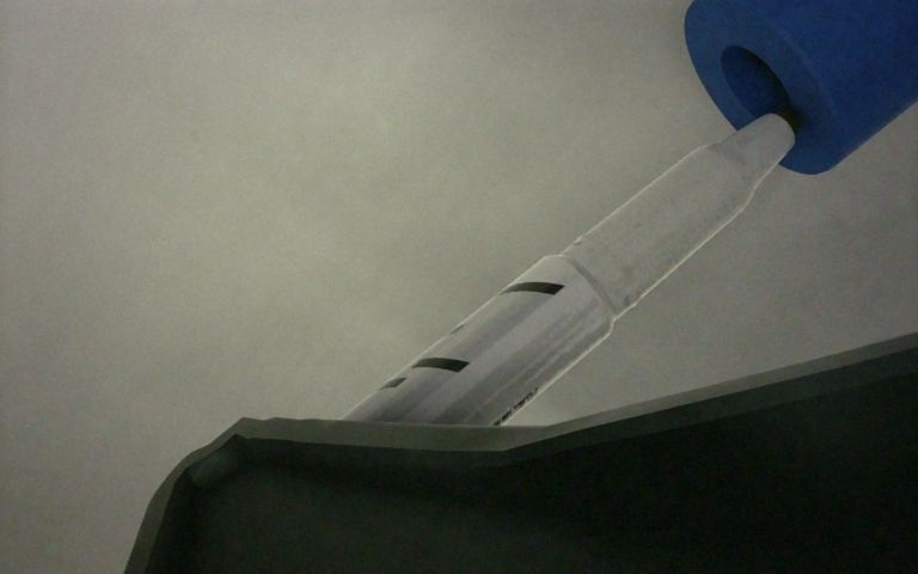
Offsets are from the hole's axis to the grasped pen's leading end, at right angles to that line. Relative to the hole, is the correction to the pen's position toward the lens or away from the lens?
Away from the lens

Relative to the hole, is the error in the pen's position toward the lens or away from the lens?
Toward the lens

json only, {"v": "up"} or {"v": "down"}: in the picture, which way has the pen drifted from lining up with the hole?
{"v": "down"}

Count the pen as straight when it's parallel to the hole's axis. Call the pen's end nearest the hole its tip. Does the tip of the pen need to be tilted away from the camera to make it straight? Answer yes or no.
no

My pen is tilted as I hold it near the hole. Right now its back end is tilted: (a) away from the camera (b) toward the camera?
b

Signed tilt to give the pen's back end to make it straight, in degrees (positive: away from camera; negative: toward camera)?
+8°
